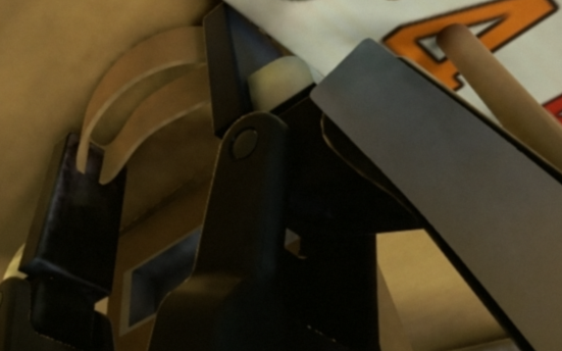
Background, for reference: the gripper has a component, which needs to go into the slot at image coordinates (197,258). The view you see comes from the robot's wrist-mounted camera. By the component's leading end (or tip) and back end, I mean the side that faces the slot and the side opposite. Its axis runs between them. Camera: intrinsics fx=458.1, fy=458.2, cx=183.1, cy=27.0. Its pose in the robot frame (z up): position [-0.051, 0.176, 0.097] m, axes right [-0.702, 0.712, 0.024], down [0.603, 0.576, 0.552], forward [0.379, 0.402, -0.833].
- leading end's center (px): (169, 119)
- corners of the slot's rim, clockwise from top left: (131, 271), (271, 184), (284, 241), (128, 328)
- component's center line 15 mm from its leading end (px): (125, 89)
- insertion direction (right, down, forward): [0.71, 0.58, 0.40]
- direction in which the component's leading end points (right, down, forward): [0.71, 0.57, 0.41]
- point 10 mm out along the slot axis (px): (172, 244)
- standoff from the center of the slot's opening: 34 mm
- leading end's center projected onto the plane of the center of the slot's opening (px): (255, 177)

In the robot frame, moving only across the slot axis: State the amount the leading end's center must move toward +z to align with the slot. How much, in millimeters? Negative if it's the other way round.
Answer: +14

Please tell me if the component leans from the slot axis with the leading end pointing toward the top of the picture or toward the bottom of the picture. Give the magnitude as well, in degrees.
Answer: 0°

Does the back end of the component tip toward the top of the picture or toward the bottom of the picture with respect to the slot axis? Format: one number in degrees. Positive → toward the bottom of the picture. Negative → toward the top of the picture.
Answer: 0

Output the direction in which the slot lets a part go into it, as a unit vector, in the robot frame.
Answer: [0.00, 1.00, 0.00]

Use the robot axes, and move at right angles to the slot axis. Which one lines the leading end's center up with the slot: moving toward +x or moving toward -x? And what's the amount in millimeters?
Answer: +x, 24 mm

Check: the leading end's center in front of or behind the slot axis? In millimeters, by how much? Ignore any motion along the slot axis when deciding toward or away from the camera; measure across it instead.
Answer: in front, 7 mm

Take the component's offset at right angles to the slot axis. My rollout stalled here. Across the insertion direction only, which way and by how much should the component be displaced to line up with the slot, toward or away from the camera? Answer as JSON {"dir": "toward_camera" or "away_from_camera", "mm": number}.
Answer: {"dir": "away_from_camera", "mm": 7}
